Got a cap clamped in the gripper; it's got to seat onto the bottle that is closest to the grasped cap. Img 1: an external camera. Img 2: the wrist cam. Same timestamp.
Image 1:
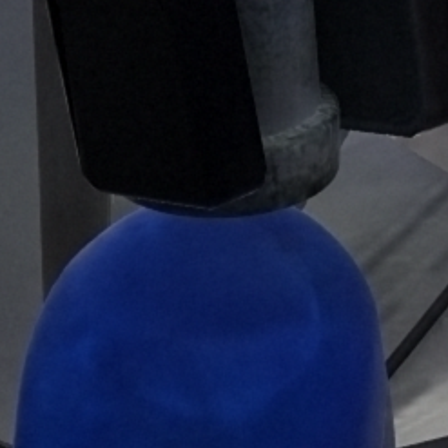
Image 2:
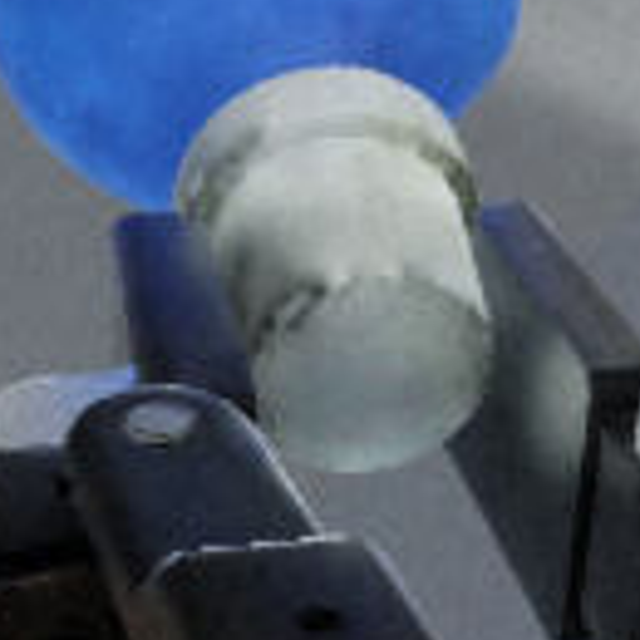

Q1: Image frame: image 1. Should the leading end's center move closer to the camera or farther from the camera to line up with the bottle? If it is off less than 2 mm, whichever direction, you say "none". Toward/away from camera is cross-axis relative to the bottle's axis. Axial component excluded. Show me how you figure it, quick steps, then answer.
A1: Image 1: leading end at (221, 166), bottle at (208, 262)
Image 2: leading end at (319, 194), bottle at (257, 157)
Let g be the gap along the axis, d the offset away from image 1's camera, and s the offset to the right in image 1
s ≈ 1.1 mm
In image 1 it looks 10.2 mm out along the axis: 0.7 g + 0.72 d = 10.2
In image 2 it looks 2.8 mm out along the axis: 0.74 g - 0.49 d + 0.47 s = 2.8
Solving: g = 7.6 mm, d = 6.8 mm
Final answer: Closer

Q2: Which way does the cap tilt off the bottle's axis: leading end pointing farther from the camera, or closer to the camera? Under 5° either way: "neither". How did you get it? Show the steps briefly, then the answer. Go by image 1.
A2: Leading end at (221, 166)
10 mm back along its center line: (219, 80)
If it were straight, that would be at (223, 97)
The difference has a component of 19.6 px farther from the camera
At about 6.35 px/mm, that's 19.6 / 6.35 = 3.1 mm
Its back end leans asin(3.1 / 10) = 18° that way, so its leading end points closer to the camera
Final answer: Closer

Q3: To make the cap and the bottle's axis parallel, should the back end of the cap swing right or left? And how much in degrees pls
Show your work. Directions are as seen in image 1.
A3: Leading end at (221, 166)
10 mm back along its center line: (219, 80)
If it were straight, that would be at (223, 97)
The difference has a component of 5.2 px left
At about 9.52 px/mm, that's 5.2 / 9.52 = 0.5 mm
Its back end leans asin(0.5 / 10) = 3° that way, so its leading end points right
Final answer: Right, 3°
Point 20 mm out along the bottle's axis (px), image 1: (212, 124)
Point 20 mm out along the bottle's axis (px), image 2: (243, 336)
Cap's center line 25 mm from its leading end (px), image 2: (371, 380)
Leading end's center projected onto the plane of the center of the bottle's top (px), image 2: (322, 129)
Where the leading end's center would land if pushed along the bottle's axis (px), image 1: (219, 217)

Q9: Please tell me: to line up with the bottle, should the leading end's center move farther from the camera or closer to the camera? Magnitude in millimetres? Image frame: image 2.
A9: Farther, 4.1 mm

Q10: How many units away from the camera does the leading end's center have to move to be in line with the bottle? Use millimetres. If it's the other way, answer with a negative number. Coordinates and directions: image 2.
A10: +4.1
